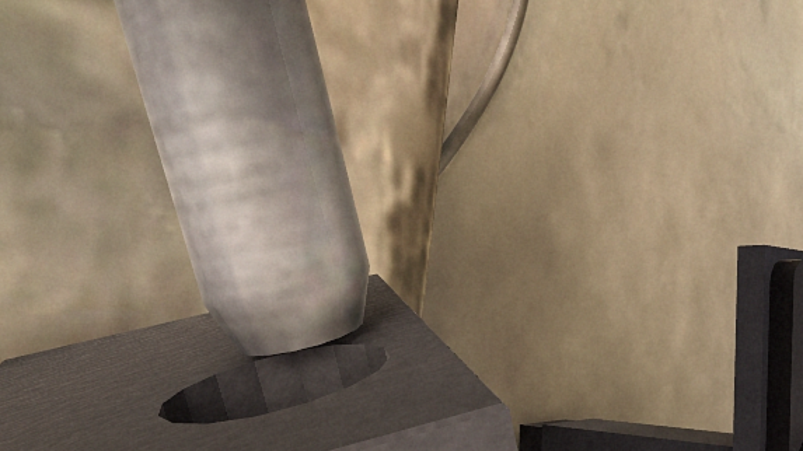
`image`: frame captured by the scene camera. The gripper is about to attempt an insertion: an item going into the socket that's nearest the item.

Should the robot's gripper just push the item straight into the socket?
No. Move the item 4.7 mm left and 17.5 mm to the near side. Then guide it straight in.
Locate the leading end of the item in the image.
(302, 336)
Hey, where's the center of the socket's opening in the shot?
(277, 380)
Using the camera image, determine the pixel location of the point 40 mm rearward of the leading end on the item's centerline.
(227, 56)
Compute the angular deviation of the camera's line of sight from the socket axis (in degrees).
76 deg
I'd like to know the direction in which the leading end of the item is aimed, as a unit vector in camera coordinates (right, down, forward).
[0.18, 0.95, 0.26]
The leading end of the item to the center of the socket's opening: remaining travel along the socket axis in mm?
1.2 mm
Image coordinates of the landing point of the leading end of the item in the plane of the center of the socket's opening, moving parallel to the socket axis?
(304, 344)
